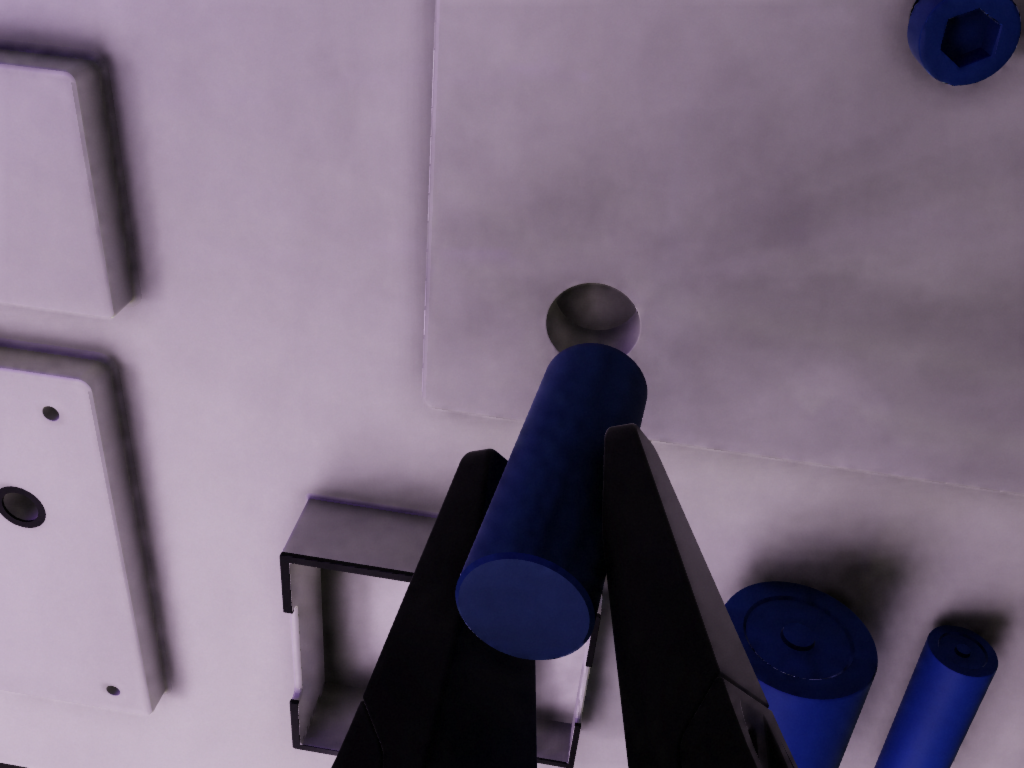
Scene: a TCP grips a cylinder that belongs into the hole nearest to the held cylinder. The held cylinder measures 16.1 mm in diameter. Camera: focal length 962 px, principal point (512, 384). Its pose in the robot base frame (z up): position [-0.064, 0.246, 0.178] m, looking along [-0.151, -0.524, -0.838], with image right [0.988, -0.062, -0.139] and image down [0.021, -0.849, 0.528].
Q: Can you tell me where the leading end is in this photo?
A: (595, 387)
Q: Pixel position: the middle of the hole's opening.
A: (592, 325)
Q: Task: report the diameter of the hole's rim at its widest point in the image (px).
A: 93 px
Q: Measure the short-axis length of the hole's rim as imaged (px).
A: 82 px
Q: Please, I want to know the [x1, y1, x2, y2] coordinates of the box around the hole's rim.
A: [546, 283, 639, 365]
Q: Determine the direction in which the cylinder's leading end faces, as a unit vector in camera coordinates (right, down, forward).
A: [0.24, -0.51, 0.83]
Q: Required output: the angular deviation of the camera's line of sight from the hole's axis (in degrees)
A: 28.7 degrees
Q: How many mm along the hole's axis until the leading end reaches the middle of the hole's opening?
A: 27 mm
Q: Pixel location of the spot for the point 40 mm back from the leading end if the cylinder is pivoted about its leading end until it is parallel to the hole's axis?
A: (573, 565)
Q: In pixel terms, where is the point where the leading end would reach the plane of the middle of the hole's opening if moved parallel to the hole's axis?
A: (605, 305)
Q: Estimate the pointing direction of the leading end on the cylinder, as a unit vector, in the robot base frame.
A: [0.10, -0.02, -0.99]
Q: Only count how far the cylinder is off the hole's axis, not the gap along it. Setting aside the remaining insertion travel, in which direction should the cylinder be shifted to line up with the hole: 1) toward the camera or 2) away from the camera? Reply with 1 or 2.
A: 2
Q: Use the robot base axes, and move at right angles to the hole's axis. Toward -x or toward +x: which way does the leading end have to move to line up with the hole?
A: -x
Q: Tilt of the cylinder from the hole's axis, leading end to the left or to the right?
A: right
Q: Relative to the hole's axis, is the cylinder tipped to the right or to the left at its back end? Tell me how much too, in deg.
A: left, 5.7 degrees
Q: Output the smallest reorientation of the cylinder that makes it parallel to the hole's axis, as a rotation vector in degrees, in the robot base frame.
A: [1, 6, 0]
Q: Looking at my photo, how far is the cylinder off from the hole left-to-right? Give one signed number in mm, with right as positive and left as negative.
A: +2 mm
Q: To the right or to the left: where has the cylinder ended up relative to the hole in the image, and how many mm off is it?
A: To the right, 2 mm
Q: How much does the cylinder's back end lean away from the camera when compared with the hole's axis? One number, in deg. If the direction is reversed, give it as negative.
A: -0.4
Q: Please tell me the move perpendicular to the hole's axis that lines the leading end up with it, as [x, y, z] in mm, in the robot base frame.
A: [-2.4, -4.1, 0.0]
